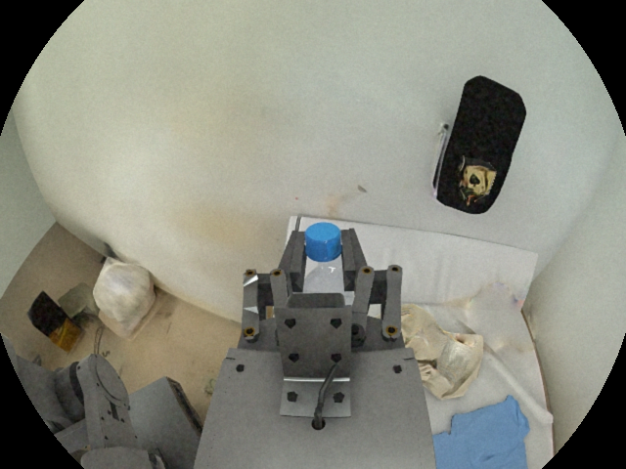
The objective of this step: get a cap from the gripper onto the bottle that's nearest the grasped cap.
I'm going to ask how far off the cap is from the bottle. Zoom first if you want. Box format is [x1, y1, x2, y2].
[260, 200, 360, 300]
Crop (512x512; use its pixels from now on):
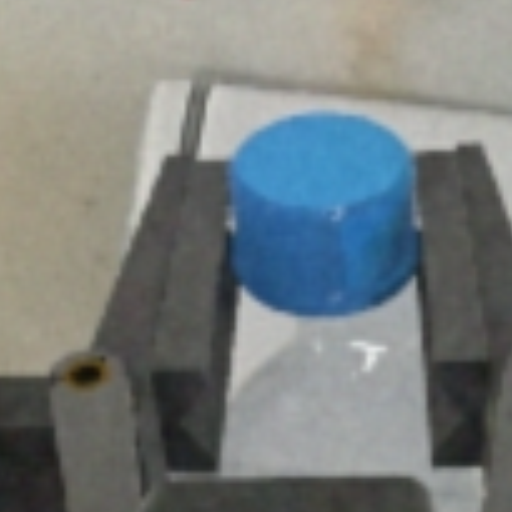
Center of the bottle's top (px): (369, 317)
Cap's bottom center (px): (325, 255)
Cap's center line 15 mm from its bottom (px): (322, 186)
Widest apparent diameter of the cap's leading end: 186 px
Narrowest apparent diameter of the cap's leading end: 117 px
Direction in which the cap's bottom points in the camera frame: [0.07, 0.82, 0.57]
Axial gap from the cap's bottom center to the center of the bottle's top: 7.5 mm
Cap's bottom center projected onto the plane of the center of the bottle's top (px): (322, 284)
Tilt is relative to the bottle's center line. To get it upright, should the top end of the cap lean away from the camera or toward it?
toward
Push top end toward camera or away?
toward
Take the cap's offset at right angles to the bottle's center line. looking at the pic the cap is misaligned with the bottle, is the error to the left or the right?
to the left
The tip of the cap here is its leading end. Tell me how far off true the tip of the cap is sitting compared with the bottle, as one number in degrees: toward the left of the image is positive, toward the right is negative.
-7.8°
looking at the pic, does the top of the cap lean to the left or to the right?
left
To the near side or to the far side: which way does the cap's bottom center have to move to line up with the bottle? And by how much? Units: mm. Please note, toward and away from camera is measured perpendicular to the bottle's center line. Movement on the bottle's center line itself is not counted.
6.2 mm to the near side
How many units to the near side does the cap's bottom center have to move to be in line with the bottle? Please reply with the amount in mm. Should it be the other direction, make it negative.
6.2
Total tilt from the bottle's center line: 10.0 degrees
